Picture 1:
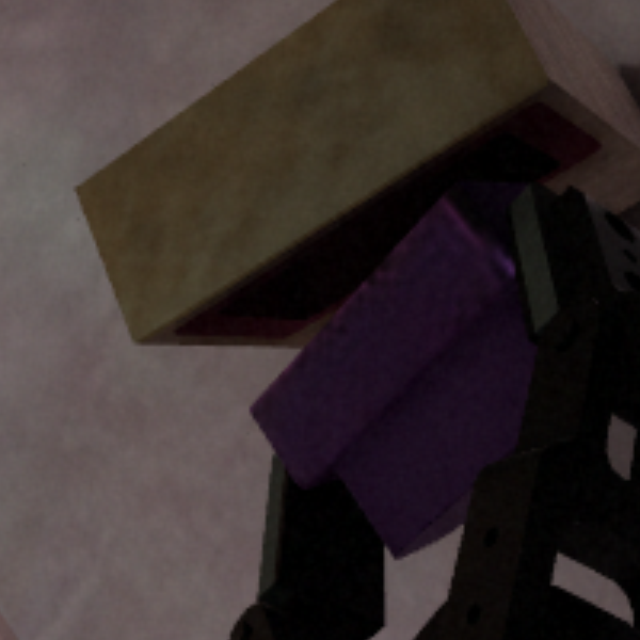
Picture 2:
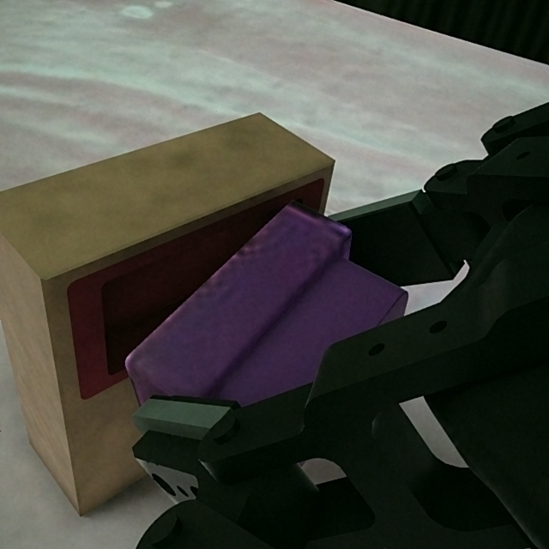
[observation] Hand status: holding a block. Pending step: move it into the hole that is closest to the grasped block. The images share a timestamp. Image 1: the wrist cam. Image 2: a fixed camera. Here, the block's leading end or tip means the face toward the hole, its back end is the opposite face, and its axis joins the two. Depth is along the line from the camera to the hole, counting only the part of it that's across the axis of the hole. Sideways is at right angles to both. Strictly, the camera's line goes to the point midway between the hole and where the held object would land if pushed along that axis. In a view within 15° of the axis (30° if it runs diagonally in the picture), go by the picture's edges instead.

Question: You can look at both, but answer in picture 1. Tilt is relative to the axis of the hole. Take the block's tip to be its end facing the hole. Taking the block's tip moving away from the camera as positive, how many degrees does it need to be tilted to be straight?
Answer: -4.7°

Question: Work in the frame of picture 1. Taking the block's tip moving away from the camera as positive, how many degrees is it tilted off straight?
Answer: 4.7°

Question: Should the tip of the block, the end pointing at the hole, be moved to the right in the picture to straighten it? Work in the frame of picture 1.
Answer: Yes

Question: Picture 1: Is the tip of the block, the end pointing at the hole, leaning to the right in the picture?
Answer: No

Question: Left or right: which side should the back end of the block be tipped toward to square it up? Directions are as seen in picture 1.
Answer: Left

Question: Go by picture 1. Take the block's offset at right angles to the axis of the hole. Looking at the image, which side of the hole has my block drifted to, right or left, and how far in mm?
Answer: Left, 4.6 mm

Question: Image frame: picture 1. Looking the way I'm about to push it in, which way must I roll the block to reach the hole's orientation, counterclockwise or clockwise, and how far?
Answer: Clockwise, 11.0°.

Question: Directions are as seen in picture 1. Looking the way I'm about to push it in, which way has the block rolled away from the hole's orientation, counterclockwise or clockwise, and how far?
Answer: Counterclockwise, 11.0°.
